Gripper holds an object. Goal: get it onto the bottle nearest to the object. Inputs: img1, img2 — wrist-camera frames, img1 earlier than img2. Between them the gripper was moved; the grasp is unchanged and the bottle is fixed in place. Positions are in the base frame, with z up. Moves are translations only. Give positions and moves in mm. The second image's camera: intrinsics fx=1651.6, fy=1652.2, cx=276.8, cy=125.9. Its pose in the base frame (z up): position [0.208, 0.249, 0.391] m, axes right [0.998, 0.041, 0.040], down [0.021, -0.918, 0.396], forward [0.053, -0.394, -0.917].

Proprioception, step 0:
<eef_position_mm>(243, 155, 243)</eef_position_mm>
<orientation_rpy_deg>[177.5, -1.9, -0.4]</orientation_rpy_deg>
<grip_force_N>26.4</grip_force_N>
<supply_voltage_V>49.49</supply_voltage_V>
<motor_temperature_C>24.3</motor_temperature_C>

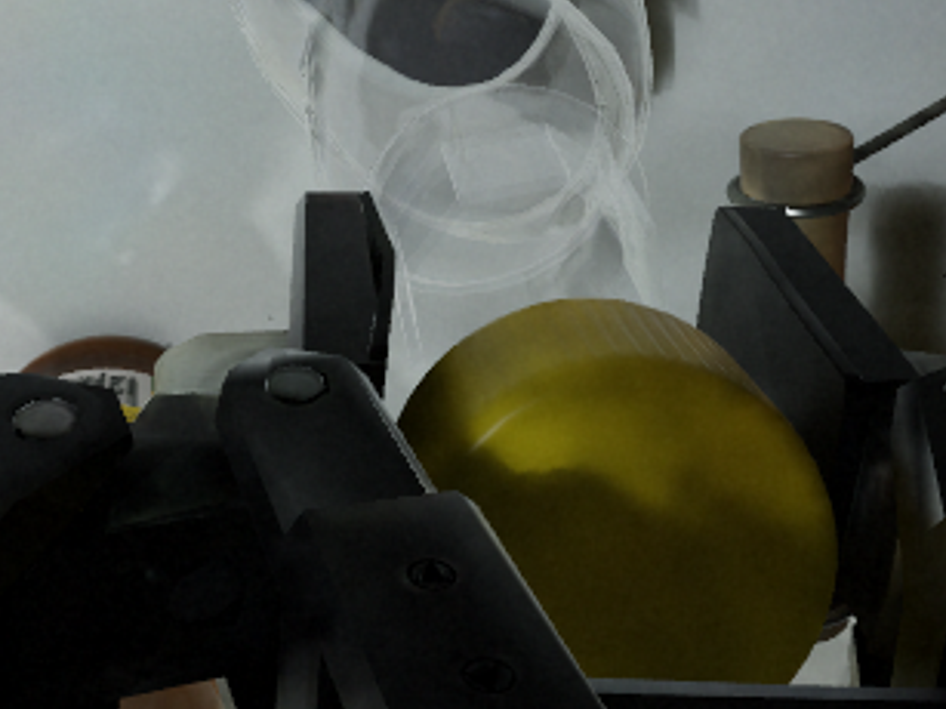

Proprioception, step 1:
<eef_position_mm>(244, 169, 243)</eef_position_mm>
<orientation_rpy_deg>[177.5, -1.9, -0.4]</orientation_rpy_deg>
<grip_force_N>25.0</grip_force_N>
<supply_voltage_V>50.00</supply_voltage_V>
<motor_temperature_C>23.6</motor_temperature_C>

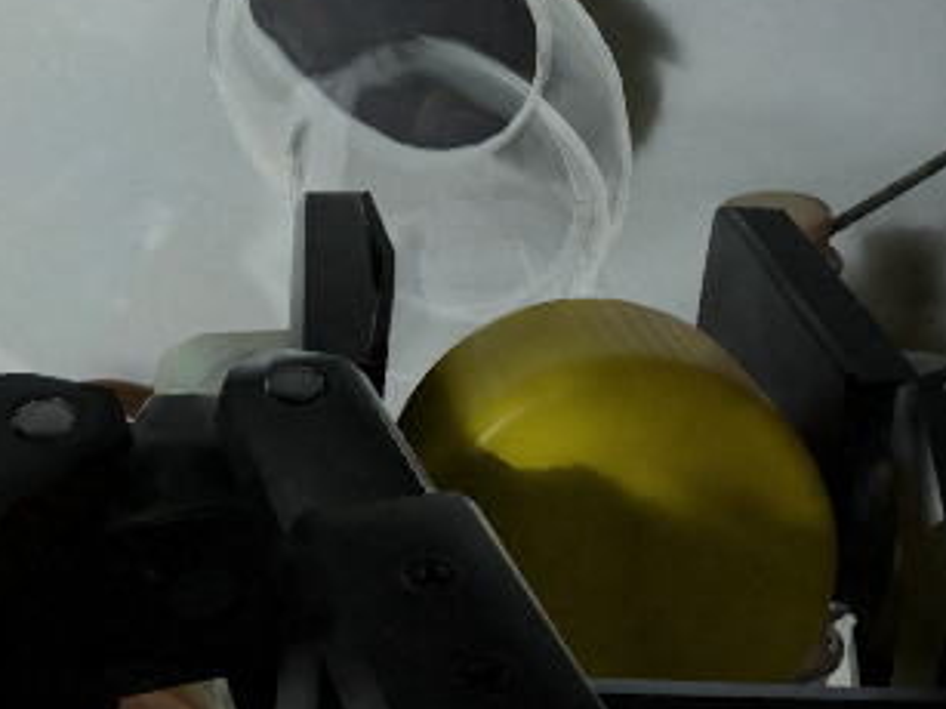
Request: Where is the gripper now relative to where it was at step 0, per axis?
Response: (1, 14, 0)
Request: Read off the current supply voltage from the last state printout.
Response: 50.00 V
